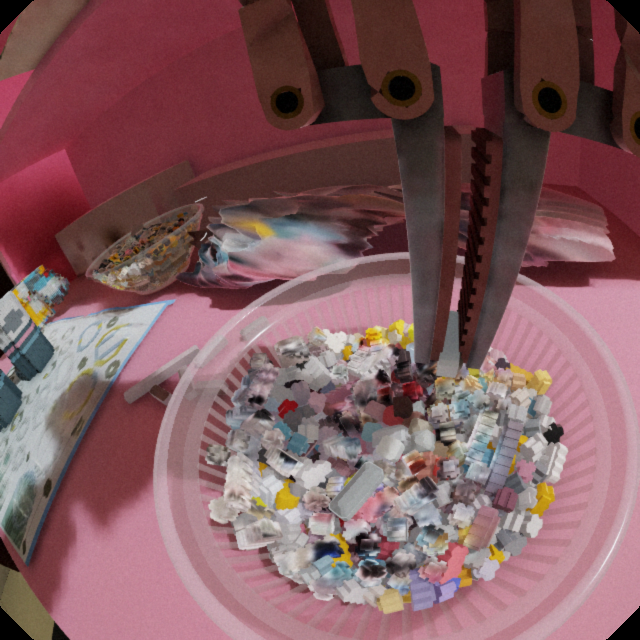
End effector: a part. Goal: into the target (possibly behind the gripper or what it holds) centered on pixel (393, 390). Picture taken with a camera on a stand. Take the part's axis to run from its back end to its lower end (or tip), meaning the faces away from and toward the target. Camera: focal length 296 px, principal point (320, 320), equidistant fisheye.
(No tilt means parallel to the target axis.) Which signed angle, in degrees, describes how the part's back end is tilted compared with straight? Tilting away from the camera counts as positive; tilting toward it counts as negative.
-5°
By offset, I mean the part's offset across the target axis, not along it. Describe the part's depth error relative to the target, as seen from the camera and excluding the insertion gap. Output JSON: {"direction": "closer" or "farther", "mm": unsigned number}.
{"direction": "farther", "mm": 11.4}
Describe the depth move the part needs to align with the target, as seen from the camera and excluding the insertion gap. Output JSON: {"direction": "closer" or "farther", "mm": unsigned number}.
{"direction": "closer", "mm": 11.4}
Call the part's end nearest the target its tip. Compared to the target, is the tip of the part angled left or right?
Left.
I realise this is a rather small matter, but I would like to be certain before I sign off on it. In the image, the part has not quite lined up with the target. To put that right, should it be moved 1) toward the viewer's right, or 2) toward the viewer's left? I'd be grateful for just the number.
2
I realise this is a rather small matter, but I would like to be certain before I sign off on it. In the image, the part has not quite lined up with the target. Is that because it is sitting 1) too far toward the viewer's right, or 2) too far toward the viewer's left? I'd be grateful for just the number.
1
